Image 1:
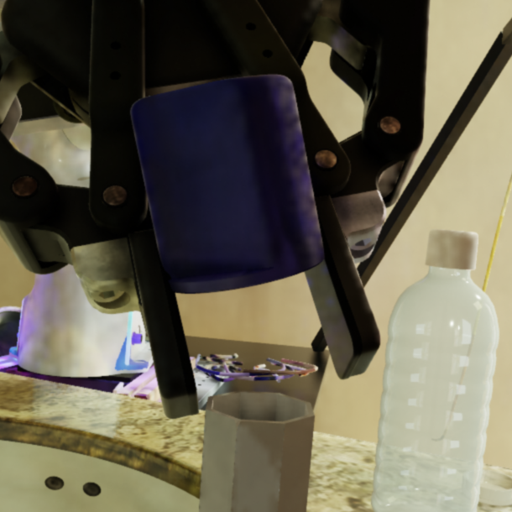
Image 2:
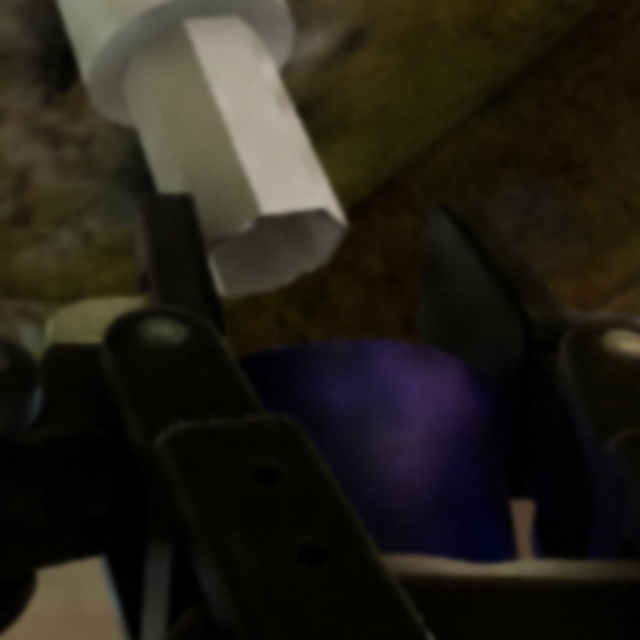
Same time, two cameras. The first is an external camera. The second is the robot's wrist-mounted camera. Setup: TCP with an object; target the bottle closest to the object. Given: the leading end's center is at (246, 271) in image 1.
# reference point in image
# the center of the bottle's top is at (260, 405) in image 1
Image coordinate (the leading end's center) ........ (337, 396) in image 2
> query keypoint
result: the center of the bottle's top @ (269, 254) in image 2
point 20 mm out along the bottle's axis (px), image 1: (267, 311)
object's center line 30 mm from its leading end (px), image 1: (218, 132)
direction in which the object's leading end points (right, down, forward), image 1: [0.17, 0.95, 0.25]
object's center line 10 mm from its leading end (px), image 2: (346, 479)
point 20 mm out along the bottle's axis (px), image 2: (321, 382)
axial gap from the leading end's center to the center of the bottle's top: 26.7 mm
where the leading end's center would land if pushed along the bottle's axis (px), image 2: (262, 213)
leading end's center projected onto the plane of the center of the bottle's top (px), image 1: (237, 389)

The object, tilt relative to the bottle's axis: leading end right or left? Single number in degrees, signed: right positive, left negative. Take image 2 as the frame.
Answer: 16

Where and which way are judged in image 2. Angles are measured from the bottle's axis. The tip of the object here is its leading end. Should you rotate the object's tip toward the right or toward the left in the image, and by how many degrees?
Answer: Toward the left, 16°

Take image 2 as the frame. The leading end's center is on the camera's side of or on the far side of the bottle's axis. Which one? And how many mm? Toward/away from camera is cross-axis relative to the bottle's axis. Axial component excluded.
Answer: camera's side, 12.4 mm

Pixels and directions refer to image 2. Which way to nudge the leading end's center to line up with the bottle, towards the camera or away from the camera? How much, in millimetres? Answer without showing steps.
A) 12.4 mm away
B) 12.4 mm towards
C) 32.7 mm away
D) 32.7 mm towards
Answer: A

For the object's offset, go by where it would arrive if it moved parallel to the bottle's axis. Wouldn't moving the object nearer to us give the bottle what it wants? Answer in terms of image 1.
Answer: Yes

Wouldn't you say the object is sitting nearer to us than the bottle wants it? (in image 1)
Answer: No
